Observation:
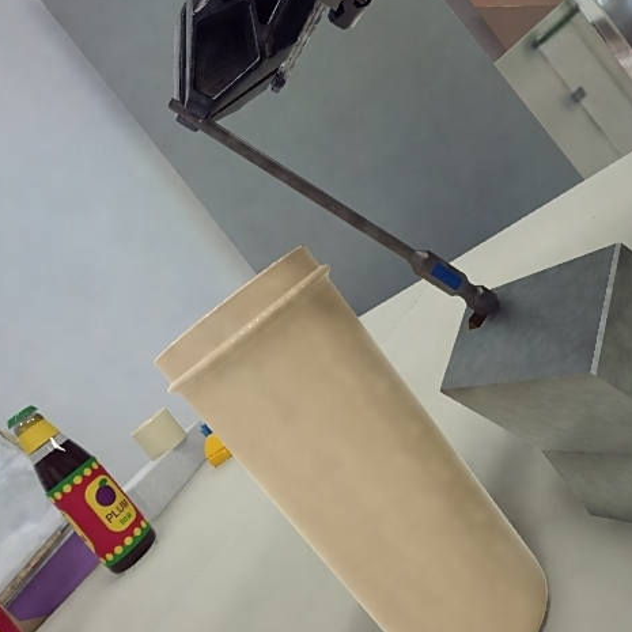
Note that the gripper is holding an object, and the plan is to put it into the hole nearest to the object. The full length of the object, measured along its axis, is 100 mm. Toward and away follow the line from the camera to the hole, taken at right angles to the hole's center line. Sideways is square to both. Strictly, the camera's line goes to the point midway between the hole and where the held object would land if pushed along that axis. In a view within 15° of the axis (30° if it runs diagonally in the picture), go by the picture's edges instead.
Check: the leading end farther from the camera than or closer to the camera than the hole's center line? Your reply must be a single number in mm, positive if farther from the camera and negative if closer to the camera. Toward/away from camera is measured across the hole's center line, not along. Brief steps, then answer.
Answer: Leading end at (491, 306), hole at (477, 318)
Gap along the axis ≈ 0.5 mm
Pushed straight in, it lands at (493, 307)
Its miss has a component of 6.2 px closer to the camera
Scale that way ≈ 1.9 px/mm
Offset = 6.2 / 1.9 = 3.3 mm
=> -3.3
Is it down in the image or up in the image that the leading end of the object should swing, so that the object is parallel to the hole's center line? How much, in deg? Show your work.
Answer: Leading end at (491, 306)
50 mm back along its center line: (343, 212)
If it were straight, that would be at (344, 212)
The difference has a component of 0.8 px down in the image
At about 4.0 px/mm, that's 0.8 / 4.0 = 0.2 mm
Its rear end leans asin(0.2 / 50) = 0° that way
=> 0 degrees
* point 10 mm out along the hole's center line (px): (450, 301)
